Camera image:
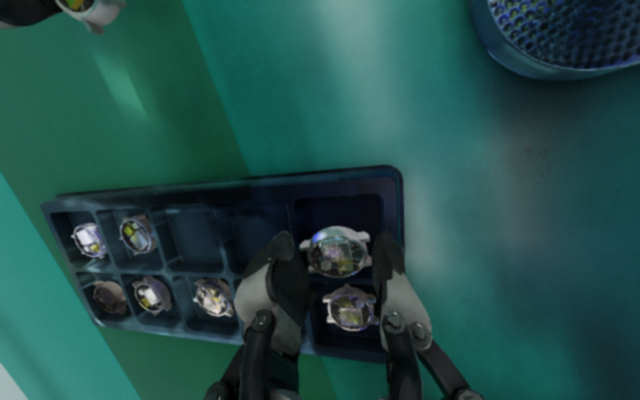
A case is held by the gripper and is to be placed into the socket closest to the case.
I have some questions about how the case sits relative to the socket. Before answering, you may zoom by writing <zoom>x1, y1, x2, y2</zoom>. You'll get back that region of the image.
<zoom>230, 140, 410, 320</zoom>
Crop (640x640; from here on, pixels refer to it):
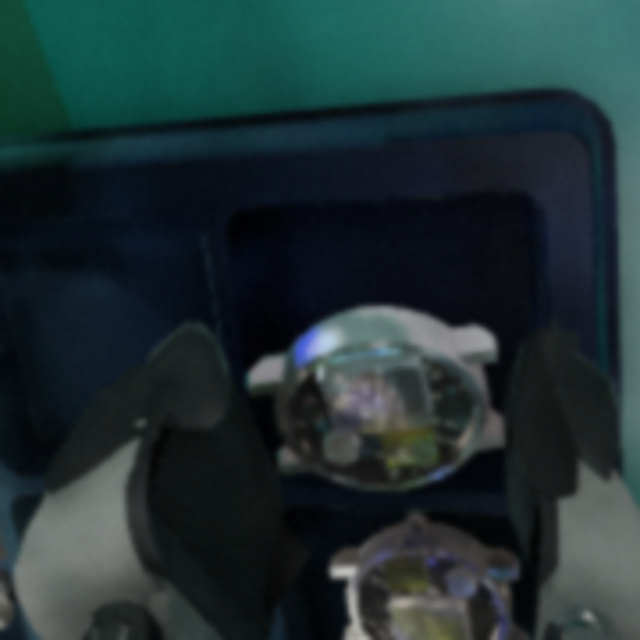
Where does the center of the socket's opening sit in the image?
x=389, y=352
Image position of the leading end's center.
x=380, y=381
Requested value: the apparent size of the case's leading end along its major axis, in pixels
199 px
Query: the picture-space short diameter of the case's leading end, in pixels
147 px
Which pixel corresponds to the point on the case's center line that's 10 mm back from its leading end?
x=381, y=422
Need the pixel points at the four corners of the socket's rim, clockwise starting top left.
x=222, y=209, x=542, y=190, x=556, y=495, x=263, y=484
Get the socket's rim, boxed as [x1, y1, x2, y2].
[222, 190, 556, 495]
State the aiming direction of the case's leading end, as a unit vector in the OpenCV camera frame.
[0.05, -0.52, 0.86]
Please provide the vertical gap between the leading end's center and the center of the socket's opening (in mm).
14.7 mm
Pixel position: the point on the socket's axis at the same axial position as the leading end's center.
x=377, y=387
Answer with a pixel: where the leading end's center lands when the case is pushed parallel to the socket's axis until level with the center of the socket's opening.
x=391, y=346
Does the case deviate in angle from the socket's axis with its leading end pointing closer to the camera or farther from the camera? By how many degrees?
closer, 13°
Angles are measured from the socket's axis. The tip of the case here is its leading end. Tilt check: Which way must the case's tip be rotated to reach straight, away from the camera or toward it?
The tip must be rotated 13° away from the camera.
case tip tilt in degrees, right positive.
-14
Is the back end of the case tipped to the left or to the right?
right
